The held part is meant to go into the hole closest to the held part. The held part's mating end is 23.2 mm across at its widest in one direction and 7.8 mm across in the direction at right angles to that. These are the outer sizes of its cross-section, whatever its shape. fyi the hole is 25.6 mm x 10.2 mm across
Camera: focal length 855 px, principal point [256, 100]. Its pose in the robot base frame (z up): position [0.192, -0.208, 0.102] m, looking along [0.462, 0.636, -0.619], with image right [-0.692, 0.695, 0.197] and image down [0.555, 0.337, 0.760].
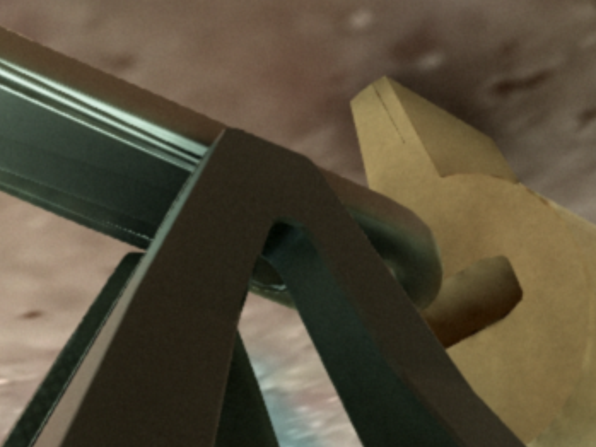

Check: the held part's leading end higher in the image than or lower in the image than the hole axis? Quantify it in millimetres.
1.8 mm higher
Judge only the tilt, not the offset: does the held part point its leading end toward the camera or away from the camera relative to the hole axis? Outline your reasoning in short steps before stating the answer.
If it were straight, the held part would be seen about 35° from end-on
It's seen about 55° from end-on
Its tail end leans 55 - 35 = 20° away from the camera, so its leading end points toward the camera
So: toward
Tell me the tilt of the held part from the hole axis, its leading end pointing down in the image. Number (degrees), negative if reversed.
4
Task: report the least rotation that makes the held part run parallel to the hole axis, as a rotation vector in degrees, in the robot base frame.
[-16, 0, -12]
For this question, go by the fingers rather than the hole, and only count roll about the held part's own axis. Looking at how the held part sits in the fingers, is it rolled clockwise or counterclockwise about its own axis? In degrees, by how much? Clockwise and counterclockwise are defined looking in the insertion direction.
0 degrees
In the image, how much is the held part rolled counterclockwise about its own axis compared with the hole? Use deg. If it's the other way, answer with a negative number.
1
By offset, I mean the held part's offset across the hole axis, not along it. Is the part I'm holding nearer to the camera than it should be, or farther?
It's nearer than it should be.
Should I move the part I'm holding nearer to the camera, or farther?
I should move it farther.
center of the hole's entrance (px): [449, 311]
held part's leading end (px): [428, 292]
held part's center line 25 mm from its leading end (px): [290, 233]
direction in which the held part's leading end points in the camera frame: [0.85, 0.41, 0.33]
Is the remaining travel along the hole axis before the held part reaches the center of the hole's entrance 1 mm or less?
no
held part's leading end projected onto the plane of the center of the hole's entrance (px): [465, 305]
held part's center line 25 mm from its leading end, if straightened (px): [321, 256]
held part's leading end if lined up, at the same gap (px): [411, 299]
